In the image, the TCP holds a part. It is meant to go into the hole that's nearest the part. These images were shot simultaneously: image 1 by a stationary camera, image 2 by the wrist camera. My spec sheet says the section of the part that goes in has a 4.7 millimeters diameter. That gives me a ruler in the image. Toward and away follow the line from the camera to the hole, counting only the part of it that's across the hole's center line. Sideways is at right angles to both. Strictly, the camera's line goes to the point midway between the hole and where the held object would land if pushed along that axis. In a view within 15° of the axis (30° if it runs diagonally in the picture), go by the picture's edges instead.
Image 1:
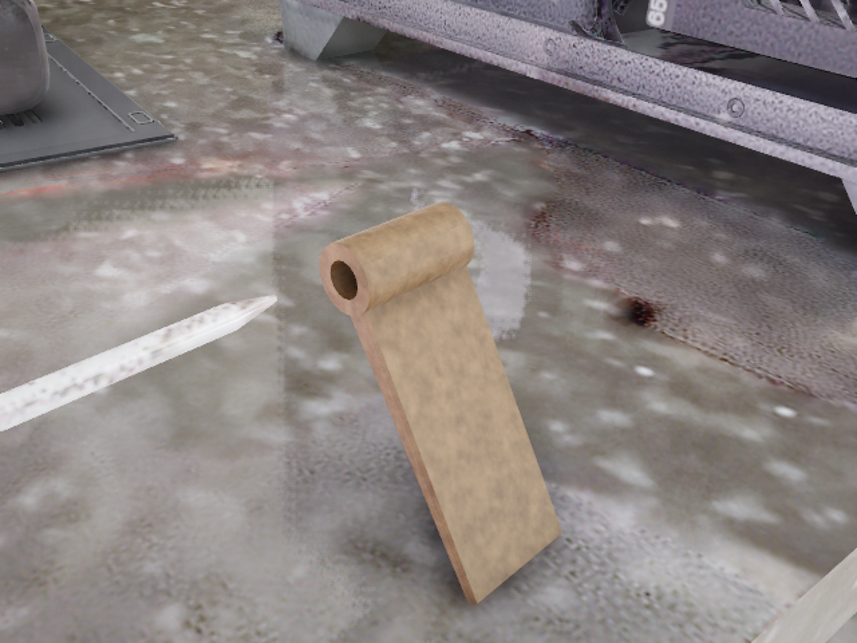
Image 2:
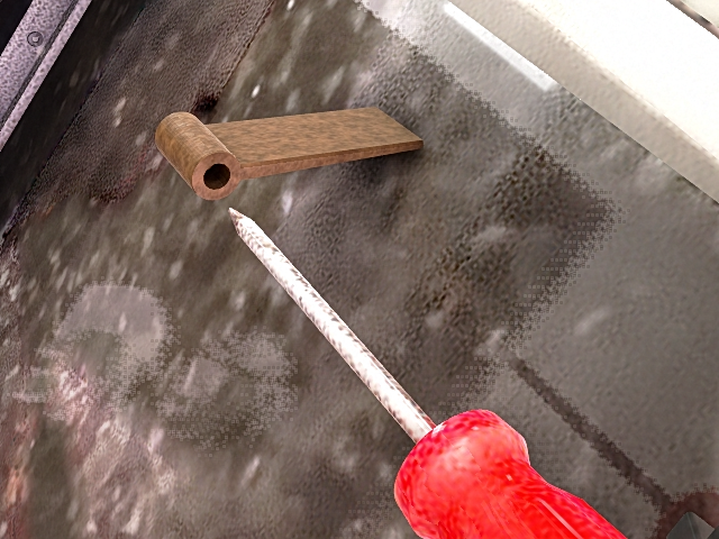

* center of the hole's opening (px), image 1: (343, 280)
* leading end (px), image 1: (275, 298)
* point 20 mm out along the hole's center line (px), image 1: (248, 320)
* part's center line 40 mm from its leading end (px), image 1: (40, 394)
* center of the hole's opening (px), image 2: (217, 176)
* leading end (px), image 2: (230, 210)
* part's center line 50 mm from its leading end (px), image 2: (329, 325)
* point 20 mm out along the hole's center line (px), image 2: (250, 212)
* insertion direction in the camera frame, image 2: [-0.51, -0.51, 0.70]
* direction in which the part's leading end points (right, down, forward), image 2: [-0.51, -0.52, 0.69]
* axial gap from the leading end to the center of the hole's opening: 12 mm
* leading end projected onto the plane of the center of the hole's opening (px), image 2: (211, 188)
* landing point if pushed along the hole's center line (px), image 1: (331, 275)

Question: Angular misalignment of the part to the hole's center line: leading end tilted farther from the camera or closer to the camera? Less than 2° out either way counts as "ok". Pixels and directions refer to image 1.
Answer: ok

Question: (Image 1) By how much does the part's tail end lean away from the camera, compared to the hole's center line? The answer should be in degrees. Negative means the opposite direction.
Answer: 1

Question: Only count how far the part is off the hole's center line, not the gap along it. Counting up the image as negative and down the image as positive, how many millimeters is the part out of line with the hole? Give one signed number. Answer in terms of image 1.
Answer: -2 mm

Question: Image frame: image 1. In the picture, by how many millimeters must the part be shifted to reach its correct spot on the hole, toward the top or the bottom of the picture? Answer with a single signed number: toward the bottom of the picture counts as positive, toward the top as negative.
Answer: +2 mm

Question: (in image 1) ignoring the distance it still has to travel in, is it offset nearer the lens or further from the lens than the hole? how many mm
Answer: further from the lens, 3 mm

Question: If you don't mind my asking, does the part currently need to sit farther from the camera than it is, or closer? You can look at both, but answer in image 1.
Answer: closer

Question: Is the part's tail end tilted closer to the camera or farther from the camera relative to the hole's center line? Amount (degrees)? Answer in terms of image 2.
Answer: farther, 1°
